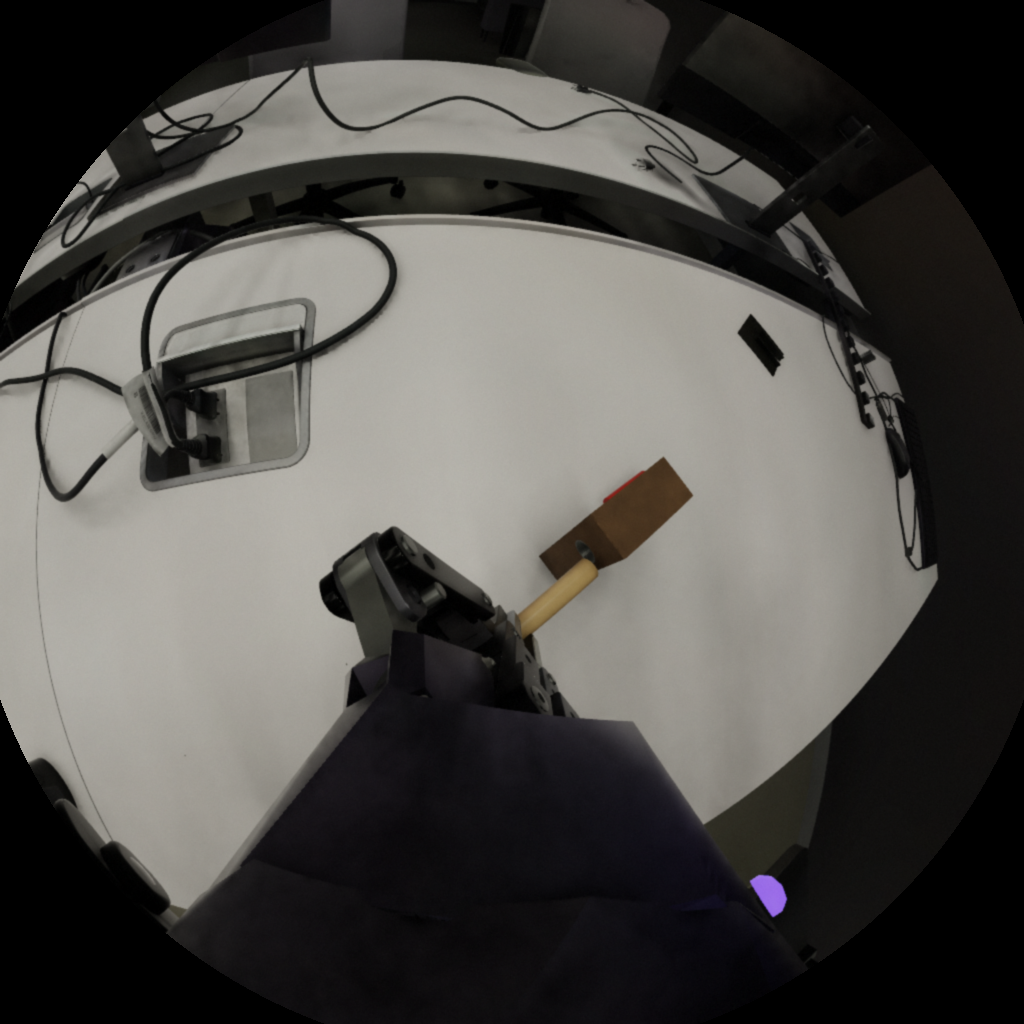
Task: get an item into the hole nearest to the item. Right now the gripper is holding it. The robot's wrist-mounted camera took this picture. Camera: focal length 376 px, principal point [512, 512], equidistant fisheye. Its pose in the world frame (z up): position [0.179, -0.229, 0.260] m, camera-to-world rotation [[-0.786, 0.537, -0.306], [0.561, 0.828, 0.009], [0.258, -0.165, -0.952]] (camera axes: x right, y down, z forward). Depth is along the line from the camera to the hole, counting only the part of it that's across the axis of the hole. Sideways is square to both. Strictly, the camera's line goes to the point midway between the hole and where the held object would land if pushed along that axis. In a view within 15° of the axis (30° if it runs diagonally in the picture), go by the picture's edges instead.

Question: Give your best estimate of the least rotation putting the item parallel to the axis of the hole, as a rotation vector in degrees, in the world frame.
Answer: [0, 8, 0]
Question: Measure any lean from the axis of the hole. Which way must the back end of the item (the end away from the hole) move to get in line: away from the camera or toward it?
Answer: Away from the camera
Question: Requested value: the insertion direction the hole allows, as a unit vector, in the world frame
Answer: [-1.00, 0.00, 0.00]
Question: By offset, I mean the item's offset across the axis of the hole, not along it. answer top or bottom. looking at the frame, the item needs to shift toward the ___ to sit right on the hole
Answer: top
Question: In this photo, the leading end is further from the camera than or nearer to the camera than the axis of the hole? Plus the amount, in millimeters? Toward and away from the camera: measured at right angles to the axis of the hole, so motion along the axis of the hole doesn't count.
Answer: 1.4 mm nearer
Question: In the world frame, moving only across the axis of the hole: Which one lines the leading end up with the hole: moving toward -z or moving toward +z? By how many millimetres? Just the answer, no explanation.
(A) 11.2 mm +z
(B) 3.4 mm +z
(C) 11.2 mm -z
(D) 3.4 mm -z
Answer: D
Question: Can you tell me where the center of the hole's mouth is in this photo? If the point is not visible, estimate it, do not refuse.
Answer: [585, 551]
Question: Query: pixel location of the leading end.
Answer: [589, 568]
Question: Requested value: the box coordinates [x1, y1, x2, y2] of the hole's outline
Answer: [576, 541, 593, 561]
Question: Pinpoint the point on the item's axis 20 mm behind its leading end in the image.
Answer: [563, 591]
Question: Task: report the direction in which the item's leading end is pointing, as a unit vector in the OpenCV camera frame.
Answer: [0.74, -0.51, 0.43]
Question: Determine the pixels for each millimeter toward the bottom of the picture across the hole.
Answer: 1.8
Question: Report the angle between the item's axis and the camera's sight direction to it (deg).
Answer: 60.5
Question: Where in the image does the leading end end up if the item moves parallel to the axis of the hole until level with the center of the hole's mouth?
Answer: [595, 563]
